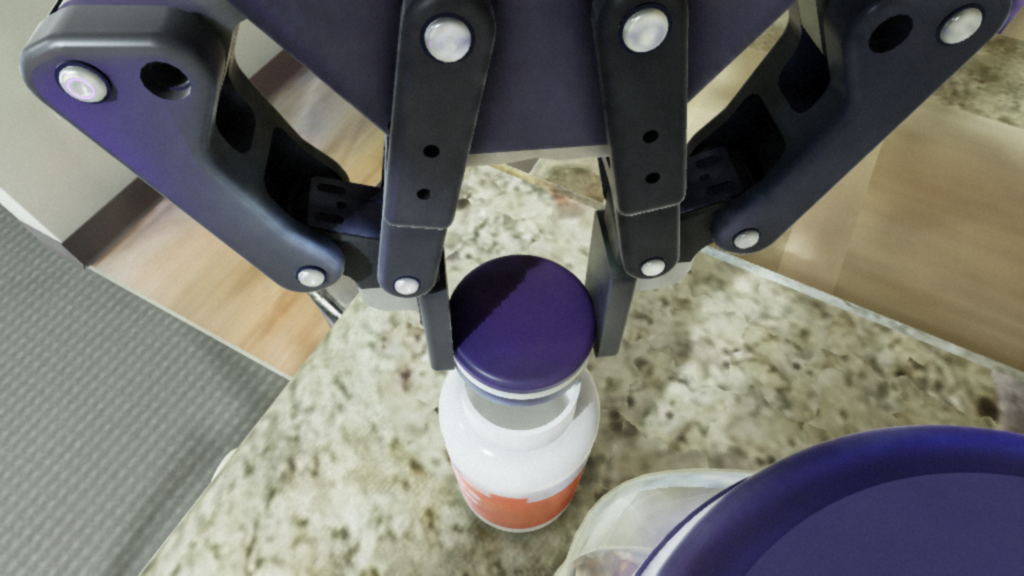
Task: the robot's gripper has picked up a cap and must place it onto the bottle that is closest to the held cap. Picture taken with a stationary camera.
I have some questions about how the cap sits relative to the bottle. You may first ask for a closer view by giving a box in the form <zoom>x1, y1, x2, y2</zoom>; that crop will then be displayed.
<zoom>370, 180, 700, 510</zoom>
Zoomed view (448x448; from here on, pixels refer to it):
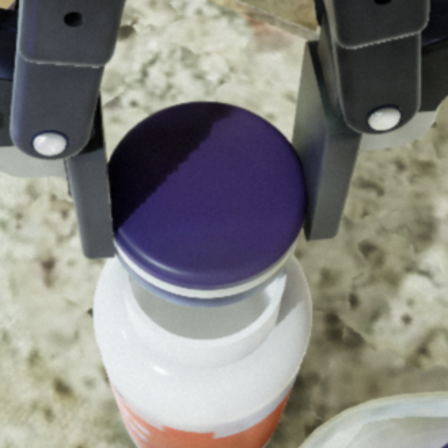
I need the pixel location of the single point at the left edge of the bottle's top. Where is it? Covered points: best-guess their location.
(120, 264)
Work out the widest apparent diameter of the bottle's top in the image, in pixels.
166 px
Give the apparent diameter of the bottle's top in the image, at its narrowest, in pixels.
154 px
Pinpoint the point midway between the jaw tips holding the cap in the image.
(204, 210)
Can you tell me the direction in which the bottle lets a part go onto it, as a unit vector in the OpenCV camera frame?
[0.00, 0.52, 0.86]
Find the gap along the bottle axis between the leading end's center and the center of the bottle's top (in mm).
3.3 mm
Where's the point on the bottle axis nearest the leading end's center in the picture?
(203, 259)
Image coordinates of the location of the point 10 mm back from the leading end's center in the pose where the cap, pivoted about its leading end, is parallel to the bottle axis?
(204, 194)
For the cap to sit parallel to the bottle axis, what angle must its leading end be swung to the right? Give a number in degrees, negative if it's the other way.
1
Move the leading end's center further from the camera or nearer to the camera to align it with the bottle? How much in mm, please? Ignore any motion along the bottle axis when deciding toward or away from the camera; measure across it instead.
nearer, 9.7 mm
